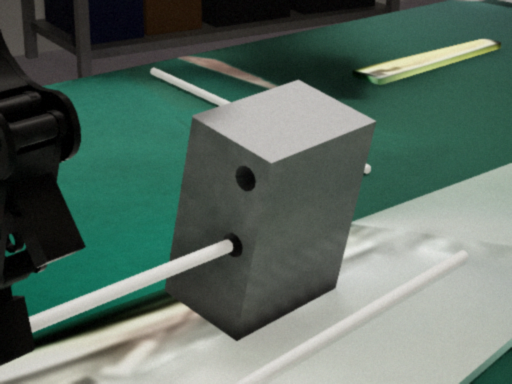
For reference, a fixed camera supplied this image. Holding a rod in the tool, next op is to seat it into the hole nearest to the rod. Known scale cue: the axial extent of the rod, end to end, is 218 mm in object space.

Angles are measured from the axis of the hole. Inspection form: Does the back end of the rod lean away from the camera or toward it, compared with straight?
The back end leans 4° toward the camera.
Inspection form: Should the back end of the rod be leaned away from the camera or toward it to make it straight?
The back end should be leaned 4° away from the camera.
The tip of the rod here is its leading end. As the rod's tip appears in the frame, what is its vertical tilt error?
Tip tilted down
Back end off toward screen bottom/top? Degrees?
Toward screen top, 2°
